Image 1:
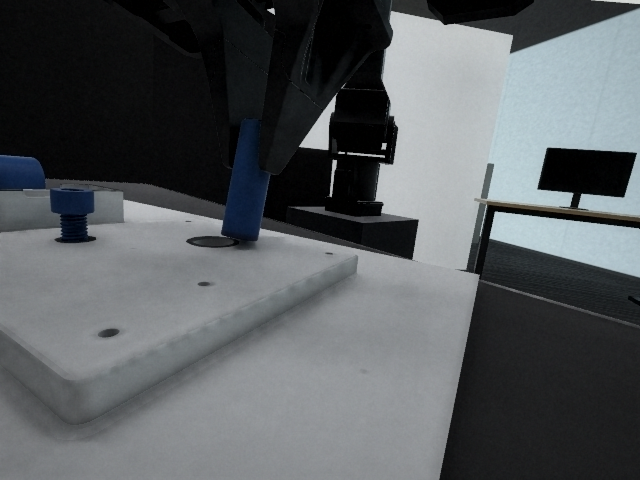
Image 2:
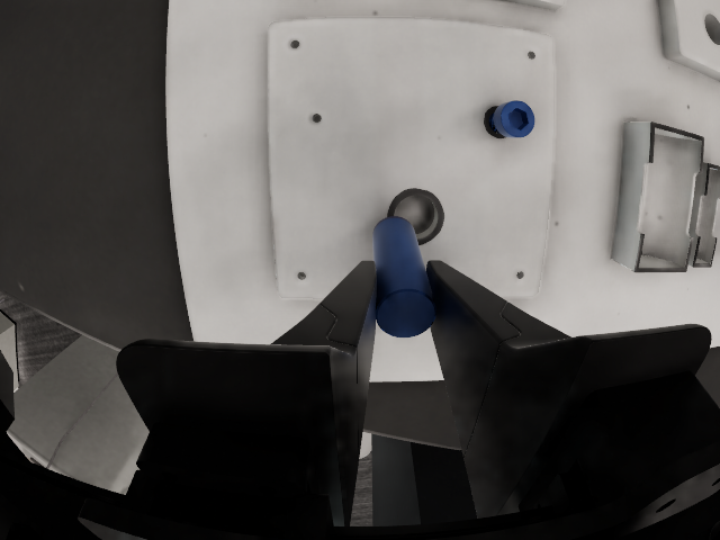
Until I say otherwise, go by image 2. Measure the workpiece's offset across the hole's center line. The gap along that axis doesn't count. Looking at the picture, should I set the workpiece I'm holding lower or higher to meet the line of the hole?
higher
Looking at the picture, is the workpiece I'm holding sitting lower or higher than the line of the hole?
lower
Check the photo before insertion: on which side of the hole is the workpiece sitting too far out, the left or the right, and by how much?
The left, 8.6 mm
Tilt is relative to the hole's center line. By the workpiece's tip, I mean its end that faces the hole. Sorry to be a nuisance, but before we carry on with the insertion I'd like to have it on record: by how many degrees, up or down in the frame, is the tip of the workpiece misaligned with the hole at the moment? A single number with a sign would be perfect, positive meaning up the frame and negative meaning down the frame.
+11°
